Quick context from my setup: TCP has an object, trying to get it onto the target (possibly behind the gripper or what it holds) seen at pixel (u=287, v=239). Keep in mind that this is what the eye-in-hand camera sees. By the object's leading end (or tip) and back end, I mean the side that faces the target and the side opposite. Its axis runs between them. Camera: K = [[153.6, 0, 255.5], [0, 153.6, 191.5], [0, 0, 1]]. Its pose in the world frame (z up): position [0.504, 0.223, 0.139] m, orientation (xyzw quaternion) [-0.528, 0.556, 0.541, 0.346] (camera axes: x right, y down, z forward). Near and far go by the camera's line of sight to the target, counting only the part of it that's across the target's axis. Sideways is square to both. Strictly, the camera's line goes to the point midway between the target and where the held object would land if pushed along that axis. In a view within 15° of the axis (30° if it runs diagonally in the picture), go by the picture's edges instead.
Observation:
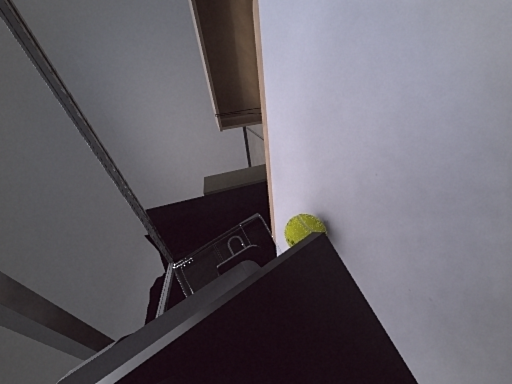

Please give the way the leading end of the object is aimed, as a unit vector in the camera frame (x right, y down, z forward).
[0.85, -0.46, 0.26]

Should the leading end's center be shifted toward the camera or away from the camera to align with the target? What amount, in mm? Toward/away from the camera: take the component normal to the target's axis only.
Hard to tell from this view: somewhere between 1.0 mm toward and 23.0 mm away. A closer look or another angle would help.

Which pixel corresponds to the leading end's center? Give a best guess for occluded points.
(259,247)

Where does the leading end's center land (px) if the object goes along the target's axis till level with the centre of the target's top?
(287,239)

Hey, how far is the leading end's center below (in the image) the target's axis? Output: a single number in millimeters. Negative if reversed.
-0.2

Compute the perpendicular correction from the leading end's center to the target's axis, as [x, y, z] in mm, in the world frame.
[-1.8, 2.7, 0.0]

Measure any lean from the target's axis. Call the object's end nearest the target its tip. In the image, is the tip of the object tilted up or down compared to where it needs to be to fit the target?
up

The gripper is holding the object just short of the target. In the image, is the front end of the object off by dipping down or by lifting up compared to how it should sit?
up

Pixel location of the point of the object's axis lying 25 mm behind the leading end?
(245,257)

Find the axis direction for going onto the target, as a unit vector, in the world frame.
[0.00, 0.00, -1.00]

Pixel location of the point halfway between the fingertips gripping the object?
(222,302)
